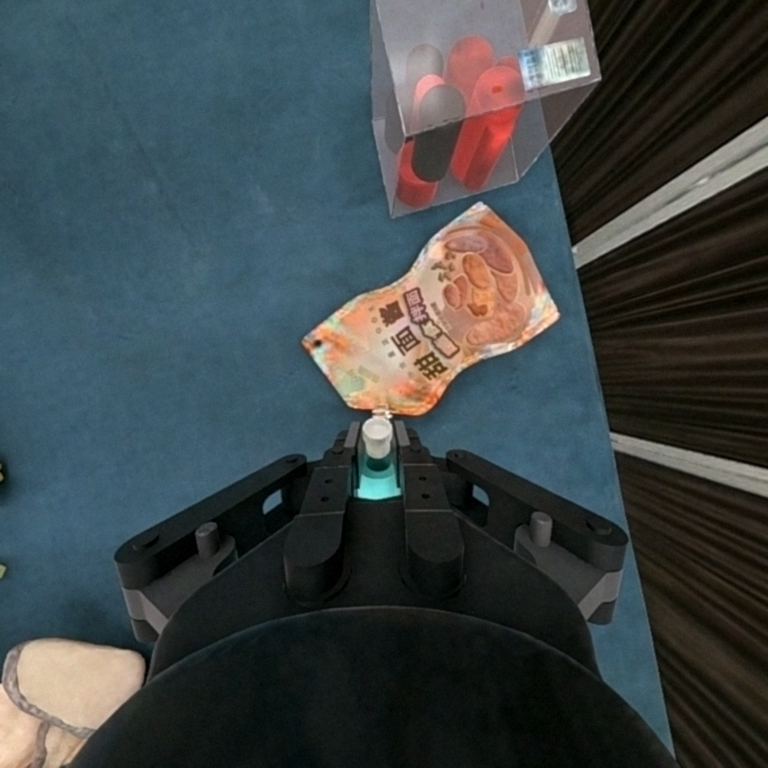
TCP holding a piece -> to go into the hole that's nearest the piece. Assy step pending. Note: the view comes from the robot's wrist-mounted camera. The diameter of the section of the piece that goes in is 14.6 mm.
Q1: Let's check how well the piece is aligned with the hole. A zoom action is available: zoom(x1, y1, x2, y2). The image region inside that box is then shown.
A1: zoom(320, 400, 420, 500)
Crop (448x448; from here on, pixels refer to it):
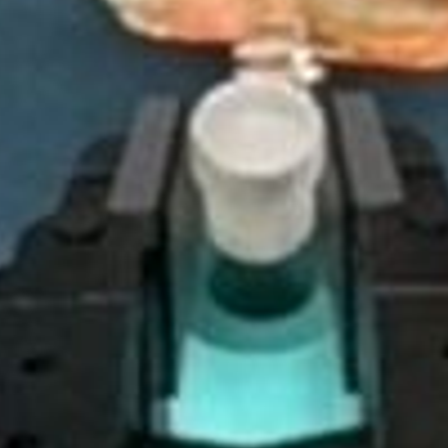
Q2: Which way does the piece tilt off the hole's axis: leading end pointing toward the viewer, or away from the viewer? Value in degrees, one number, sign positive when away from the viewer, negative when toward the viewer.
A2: 13
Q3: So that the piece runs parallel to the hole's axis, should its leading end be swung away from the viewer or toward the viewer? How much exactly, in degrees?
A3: Toward, 13 deg
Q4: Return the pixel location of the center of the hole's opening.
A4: (262, 281)
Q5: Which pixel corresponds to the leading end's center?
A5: (260, 219)
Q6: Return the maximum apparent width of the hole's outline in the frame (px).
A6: 111 px
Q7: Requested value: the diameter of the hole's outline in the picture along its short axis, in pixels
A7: 77 px
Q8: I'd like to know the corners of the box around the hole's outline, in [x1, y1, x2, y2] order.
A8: [206, 244, 317, 321]
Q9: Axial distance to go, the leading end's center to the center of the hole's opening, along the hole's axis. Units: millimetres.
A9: 8.3 mm
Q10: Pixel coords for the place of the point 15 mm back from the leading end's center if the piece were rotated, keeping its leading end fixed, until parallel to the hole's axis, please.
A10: (257, 128)
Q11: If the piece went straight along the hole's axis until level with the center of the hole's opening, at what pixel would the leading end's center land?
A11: (261, 266)
